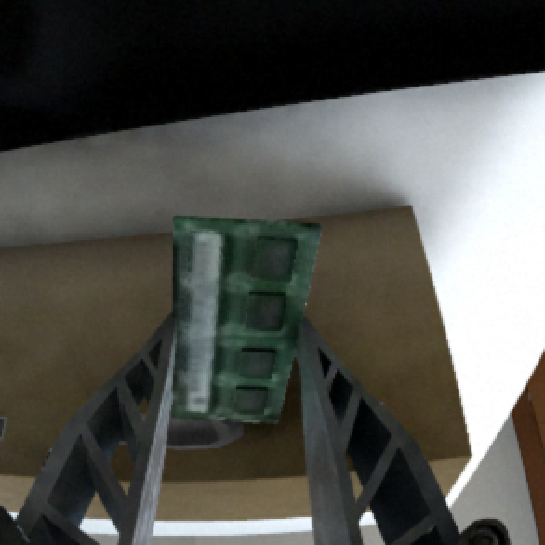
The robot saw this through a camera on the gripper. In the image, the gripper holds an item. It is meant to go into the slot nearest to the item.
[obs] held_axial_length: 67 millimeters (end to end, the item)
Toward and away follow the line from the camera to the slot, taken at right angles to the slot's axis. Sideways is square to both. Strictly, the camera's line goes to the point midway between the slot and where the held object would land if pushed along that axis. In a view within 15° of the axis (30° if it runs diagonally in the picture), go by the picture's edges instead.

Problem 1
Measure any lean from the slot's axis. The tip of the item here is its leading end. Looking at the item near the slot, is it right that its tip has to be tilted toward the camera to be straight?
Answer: No
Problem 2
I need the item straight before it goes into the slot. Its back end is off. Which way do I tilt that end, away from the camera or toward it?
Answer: Toward the camera.
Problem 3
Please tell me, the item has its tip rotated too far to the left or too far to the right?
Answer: Too far to the left.
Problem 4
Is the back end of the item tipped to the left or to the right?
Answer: right
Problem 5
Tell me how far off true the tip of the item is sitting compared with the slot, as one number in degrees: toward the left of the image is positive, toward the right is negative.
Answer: 16.0°
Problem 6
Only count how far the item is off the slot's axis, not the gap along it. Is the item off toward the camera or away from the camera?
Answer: toward the camera
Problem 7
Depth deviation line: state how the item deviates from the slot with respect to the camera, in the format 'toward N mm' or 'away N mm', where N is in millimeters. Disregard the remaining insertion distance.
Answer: toward 7 mm
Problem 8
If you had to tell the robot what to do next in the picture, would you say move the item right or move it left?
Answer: I'd say move it left.
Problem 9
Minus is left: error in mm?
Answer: 15 mm
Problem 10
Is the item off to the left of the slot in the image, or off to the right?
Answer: It's off to the right.
